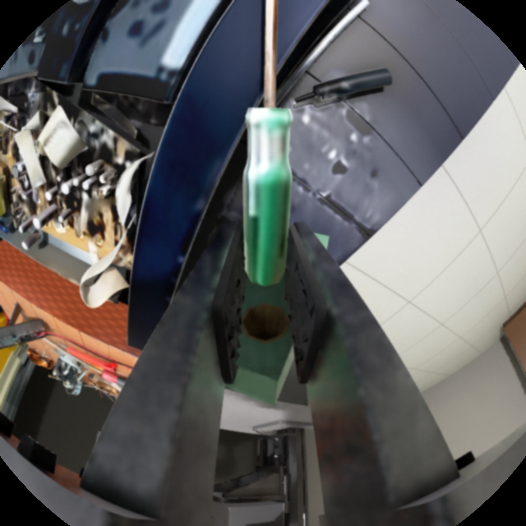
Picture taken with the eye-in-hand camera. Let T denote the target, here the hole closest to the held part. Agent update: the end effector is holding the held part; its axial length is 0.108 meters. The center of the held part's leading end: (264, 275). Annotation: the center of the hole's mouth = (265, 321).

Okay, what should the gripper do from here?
Shift the held part 0.19 cm nearer to the camera. Then slide it straight in.
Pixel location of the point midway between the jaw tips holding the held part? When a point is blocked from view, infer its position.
(265, 256)
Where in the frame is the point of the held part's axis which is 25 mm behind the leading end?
(266, 211)
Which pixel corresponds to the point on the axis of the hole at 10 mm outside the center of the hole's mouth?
(265, 306)
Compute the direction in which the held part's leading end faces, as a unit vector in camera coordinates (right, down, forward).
[-0.02, 0.77, 0.64]
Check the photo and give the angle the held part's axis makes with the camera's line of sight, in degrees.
47
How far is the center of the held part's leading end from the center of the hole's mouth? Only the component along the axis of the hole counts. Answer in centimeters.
2.54 cm
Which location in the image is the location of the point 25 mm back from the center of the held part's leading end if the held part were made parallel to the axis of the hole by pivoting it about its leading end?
(264, 210)
